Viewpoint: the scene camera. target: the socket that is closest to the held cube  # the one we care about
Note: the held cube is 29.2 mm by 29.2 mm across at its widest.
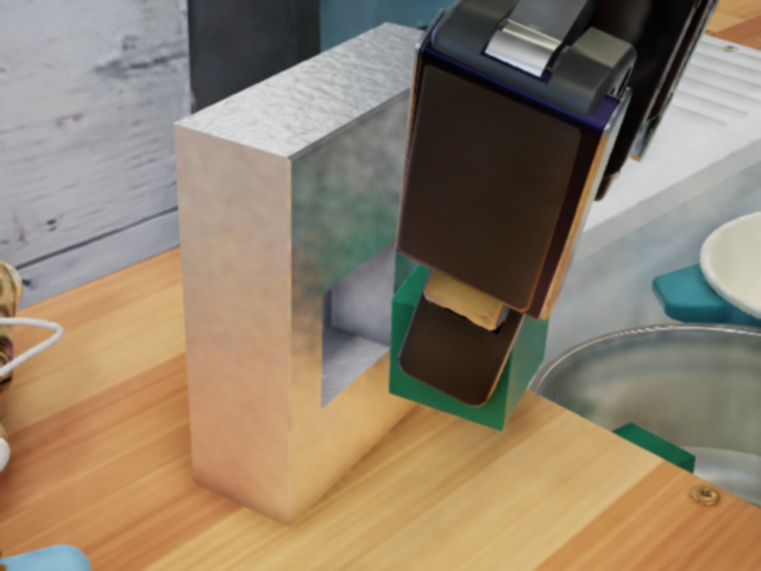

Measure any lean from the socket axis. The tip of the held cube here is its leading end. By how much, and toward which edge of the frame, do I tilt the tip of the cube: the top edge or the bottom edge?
2° toward the top edge
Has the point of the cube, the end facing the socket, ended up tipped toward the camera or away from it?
Toward the camera
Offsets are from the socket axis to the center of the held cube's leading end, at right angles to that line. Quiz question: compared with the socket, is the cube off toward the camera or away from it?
Away from it
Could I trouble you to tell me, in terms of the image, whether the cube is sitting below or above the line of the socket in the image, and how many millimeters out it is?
Above, 6.7 mm
